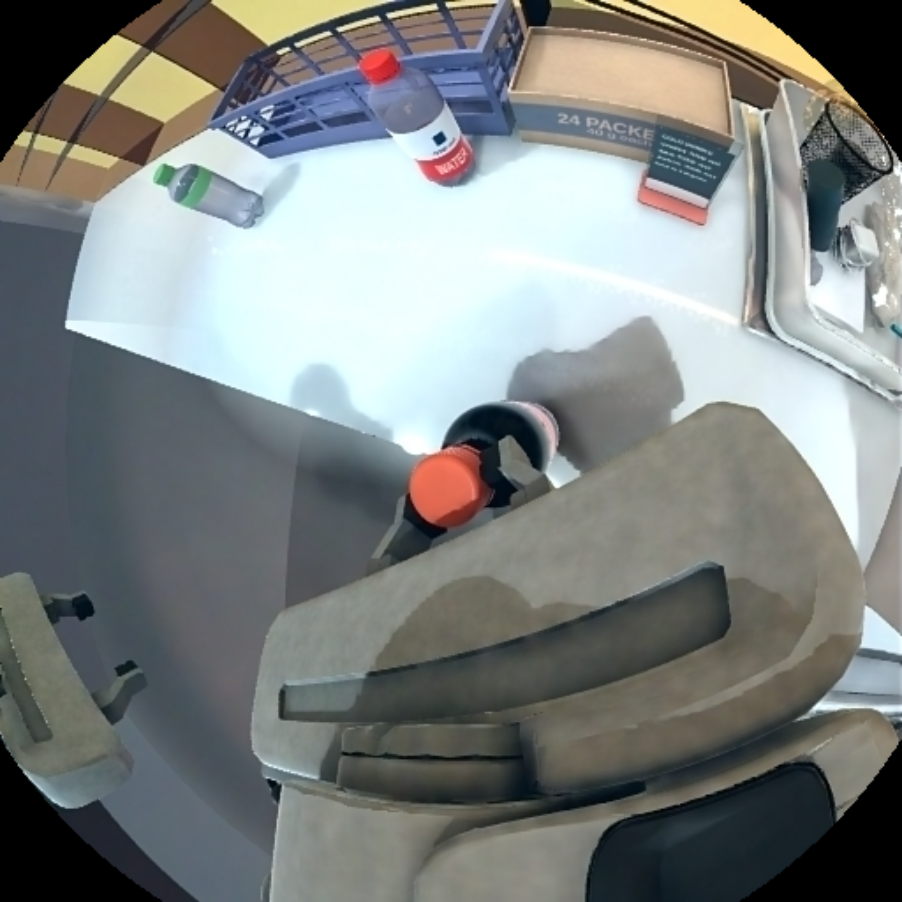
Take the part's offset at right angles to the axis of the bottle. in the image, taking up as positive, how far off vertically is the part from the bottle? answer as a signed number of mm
-3 mm

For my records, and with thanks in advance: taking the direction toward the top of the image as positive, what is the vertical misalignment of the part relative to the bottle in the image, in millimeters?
-3 mm
